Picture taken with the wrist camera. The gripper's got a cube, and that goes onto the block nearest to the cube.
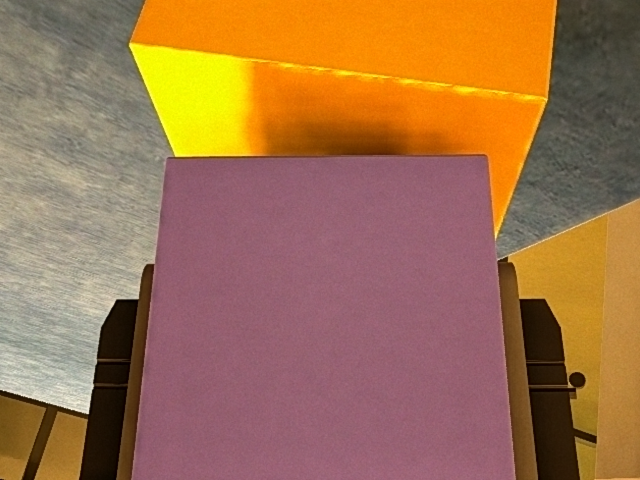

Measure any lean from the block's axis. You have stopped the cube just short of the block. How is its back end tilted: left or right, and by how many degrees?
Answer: Right, 11°
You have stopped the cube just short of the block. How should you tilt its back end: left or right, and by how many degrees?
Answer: Left, 11°
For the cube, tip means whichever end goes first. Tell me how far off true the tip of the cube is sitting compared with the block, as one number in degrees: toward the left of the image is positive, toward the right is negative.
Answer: 11°
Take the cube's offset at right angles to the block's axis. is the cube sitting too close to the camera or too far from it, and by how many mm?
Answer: too close to the camera, 9.4 mm
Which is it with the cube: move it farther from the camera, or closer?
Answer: Move it farther from the camera, 9.4 mm.
